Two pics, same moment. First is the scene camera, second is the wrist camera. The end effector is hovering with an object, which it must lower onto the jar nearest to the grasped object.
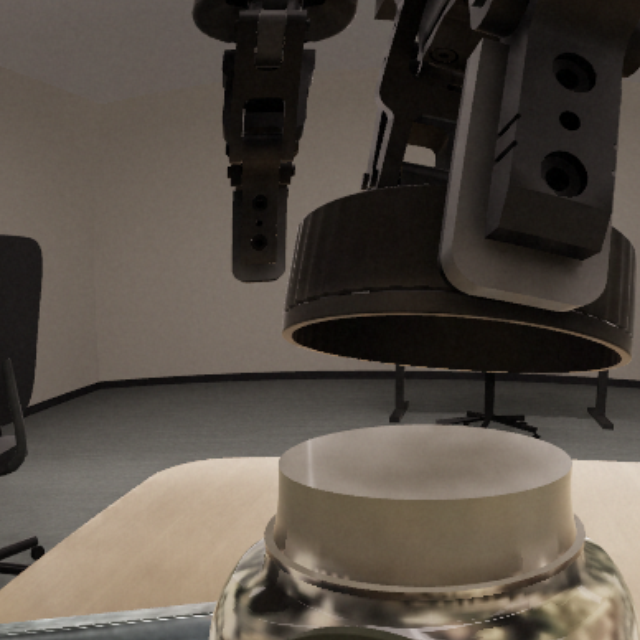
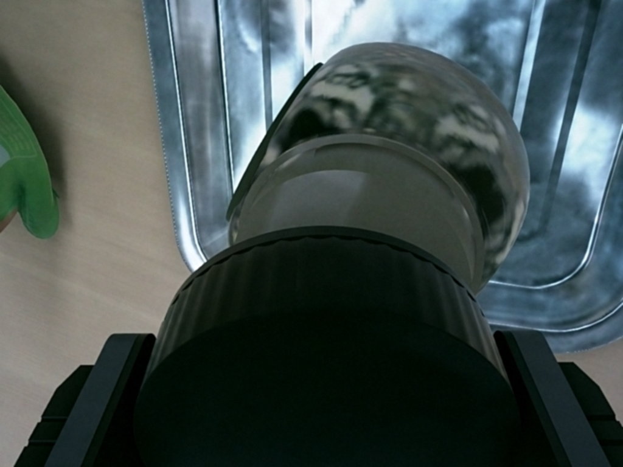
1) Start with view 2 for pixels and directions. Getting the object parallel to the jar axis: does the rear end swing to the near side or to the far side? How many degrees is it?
3.4° to the near side
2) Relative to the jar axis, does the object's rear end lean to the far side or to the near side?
Far side
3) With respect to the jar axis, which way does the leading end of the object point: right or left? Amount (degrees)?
13.8° left
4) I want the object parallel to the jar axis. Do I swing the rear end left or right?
Left
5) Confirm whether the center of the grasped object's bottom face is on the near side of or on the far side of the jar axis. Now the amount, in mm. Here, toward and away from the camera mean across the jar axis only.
5 mm to the far side
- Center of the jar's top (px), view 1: (425, 454)
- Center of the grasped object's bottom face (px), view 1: (456, 349)
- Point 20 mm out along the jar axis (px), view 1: (426, 347)
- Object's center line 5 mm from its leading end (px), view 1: (458, 323)
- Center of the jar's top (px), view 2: (344, 285)
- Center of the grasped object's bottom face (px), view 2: (323, 360)
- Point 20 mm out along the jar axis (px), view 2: (325, 339)
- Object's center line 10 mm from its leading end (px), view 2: (323, 402)
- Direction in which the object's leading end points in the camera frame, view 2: [0.02, -0.54, 0.84]
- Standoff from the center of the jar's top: 20 mm
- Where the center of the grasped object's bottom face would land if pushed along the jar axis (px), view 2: (342, 304)
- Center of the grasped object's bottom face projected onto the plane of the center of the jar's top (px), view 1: (453, 453)
